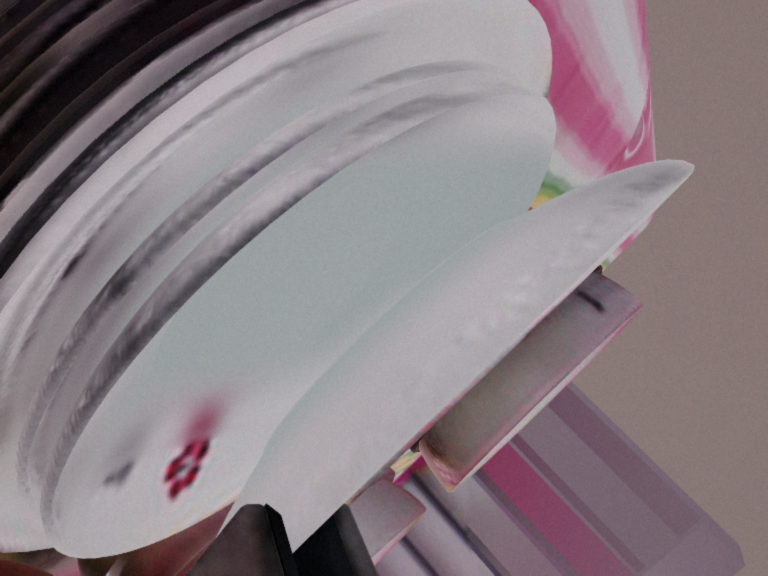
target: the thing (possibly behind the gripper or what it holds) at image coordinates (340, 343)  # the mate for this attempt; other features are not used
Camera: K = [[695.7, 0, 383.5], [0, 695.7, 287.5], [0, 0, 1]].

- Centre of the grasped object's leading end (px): (393, 342)
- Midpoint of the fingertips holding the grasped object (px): (266, 544)
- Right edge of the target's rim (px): (550, 148)
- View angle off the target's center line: 74°
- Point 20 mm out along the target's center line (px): (392, 401)
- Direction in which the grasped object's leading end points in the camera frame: [-0.68, -0.71, 0.19]
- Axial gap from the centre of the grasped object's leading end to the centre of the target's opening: 9.2 mm
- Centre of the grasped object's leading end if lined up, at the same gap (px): (363, 369)
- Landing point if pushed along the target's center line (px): (369, 316)
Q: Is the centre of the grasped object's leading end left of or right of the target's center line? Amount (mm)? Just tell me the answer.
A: Right, 10.2 mm
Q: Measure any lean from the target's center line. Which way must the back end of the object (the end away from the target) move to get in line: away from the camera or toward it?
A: Toward it
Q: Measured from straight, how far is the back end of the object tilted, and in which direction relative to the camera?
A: 6°, away from the camera
